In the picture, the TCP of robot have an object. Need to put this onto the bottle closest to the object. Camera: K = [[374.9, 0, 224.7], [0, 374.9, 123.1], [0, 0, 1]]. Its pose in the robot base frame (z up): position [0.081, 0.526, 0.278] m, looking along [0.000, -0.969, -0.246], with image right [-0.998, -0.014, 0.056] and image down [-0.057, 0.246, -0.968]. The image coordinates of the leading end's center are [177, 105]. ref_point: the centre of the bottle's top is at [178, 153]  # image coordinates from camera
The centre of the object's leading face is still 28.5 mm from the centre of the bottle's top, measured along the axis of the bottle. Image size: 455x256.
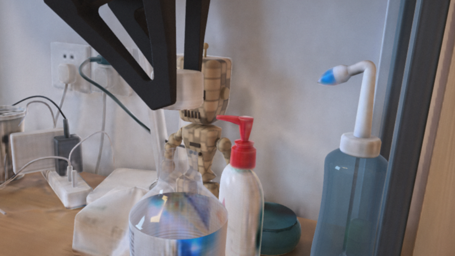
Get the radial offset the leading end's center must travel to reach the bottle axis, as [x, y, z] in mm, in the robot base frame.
[-1.6, -0.2, 0.0]
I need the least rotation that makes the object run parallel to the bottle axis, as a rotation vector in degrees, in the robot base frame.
[-1, -1, 0]
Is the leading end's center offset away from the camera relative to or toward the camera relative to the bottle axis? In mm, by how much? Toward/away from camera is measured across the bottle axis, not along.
0.0 mm
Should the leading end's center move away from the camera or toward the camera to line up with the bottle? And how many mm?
0.0 mm
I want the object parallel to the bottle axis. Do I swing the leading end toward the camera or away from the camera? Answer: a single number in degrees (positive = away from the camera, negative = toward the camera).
0.9
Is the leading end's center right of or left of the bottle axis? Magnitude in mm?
1.6 mm left
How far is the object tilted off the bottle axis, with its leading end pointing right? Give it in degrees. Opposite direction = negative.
0.7
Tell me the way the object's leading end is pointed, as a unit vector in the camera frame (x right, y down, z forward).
[-0.04, 0.97, 0.23]
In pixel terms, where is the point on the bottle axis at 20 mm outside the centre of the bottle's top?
[179, 120]
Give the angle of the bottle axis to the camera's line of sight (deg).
70.9
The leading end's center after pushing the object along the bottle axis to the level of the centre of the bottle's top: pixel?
[175, 153]
